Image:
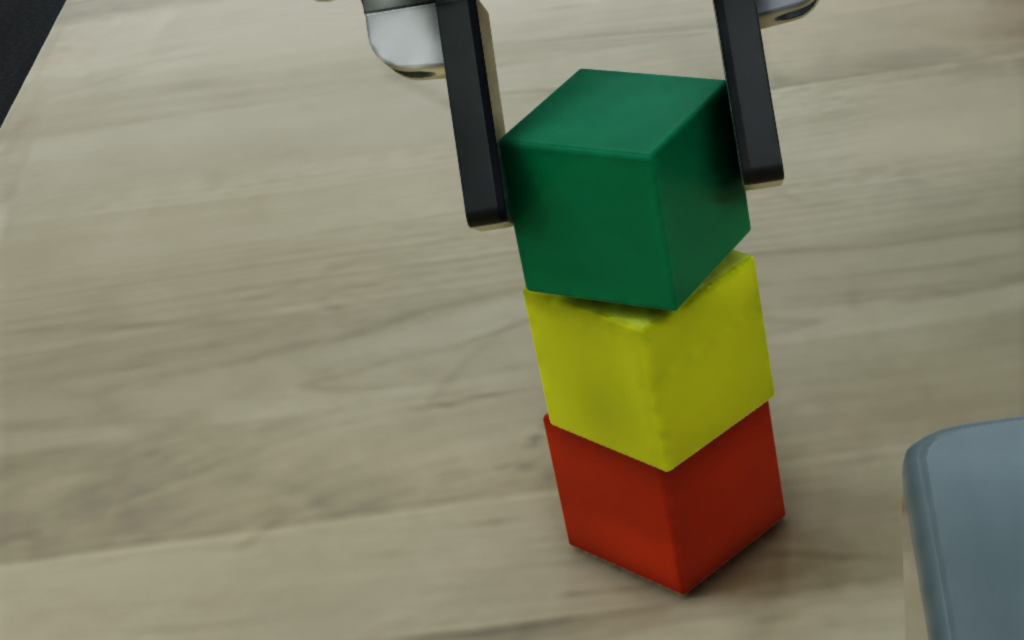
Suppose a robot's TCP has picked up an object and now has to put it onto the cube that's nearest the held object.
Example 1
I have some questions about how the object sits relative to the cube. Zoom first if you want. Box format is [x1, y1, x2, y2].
[430, 40, 870, 480]
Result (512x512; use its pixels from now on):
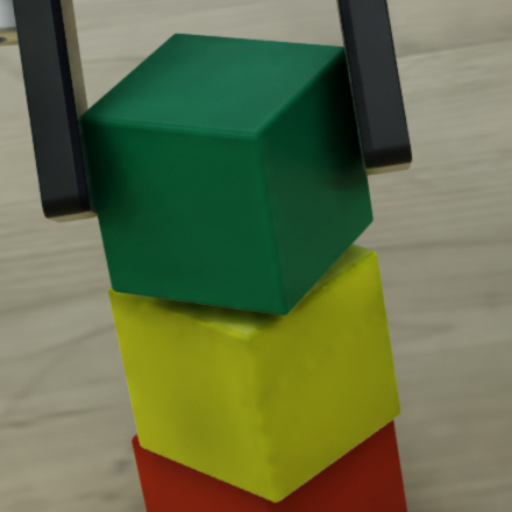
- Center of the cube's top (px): (240, 268)
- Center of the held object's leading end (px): (244, 257)
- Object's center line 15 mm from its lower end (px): (228, 168)
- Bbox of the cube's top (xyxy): [103, 204, 380, 338]
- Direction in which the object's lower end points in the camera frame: [0.18, 0.86, 0.49]
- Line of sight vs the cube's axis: 61.4°
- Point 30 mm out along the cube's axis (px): (208, 88)
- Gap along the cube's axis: 3 mm
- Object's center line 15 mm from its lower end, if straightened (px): (228, 168)
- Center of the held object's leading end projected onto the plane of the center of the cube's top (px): (246, 272)
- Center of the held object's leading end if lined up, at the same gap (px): (238, 253)

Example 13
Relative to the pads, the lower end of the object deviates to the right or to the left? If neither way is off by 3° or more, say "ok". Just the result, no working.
ok

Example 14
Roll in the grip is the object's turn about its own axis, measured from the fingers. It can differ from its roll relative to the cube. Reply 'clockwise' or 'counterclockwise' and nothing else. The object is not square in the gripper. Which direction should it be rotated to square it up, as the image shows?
counterclockwise

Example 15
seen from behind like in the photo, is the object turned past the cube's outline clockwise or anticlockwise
anticlockwise

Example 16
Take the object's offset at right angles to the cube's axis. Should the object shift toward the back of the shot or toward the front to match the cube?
Toward the back

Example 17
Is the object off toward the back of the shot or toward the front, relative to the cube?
Toward the front
